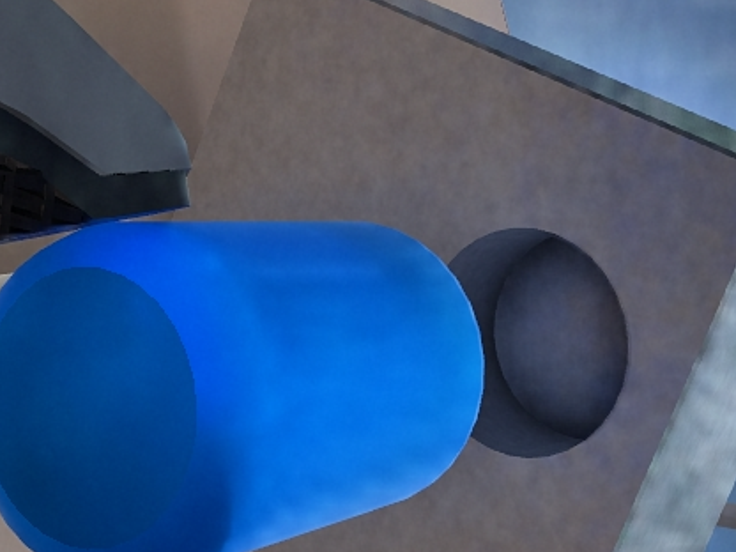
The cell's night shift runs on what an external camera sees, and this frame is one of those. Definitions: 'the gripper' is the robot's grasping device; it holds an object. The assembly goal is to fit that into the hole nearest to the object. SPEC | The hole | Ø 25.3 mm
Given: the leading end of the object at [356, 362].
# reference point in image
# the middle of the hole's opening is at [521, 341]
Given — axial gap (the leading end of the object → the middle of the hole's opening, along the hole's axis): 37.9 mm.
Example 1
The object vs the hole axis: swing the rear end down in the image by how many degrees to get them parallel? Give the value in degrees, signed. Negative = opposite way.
-1

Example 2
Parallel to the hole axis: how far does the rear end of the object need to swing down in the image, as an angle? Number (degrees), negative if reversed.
-1

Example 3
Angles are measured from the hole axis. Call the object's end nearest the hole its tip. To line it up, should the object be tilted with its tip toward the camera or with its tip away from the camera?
Tilt it 4° with its tip toward the camera.

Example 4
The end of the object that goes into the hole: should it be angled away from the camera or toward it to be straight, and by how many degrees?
Toward the camera, 4°

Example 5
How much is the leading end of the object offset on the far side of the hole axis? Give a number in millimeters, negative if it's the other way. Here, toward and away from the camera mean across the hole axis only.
-3.5
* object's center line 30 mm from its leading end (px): [141, 396]
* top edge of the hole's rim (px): [506, 228]
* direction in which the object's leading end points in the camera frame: [0.49, 0.07, 0.87]
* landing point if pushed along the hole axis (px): [549, 339]
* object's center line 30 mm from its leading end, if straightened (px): [115, 390]
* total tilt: 5°
